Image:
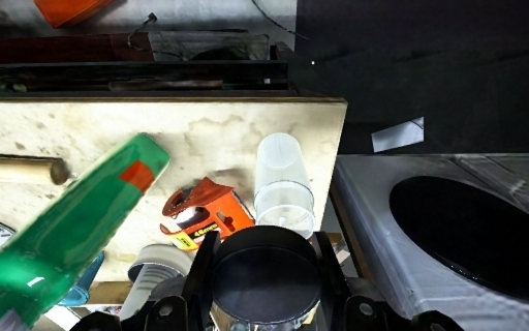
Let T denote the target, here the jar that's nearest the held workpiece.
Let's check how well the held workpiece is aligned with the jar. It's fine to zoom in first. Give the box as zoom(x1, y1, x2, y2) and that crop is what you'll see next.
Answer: zoom(160, 110, 370, 320)
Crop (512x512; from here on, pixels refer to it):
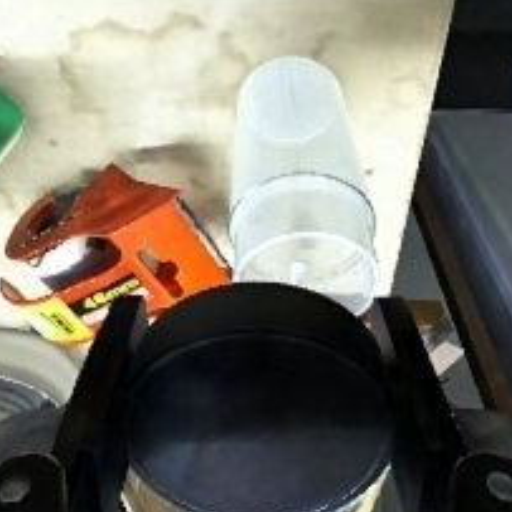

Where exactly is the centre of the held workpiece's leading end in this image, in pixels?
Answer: (257,383)

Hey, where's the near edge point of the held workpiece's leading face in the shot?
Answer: (249,279)

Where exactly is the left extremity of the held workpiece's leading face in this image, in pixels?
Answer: (132,387)

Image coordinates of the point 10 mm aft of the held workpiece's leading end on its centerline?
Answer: (257,428)

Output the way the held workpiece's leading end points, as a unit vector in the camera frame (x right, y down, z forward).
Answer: [0.01, -0.38, 0.92]

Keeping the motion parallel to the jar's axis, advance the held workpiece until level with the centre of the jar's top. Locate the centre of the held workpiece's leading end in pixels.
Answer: (259,248)

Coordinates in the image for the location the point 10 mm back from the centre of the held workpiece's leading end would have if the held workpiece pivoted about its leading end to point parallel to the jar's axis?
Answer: (257,435)

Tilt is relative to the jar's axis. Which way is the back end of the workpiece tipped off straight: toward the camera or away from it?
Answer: The back end is tipped toward the camera.

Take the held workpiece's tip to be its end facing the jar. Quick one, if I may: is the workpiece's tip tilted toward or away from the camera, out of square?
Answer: Away

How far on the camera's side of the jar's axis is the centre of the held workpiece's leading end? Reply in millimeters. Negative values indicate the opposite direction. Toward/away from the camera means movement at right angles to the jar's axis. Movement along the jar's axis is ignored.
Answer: 15.2

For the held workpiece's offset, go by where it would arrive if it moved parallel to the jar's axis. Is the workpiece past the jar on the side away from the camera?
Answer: No
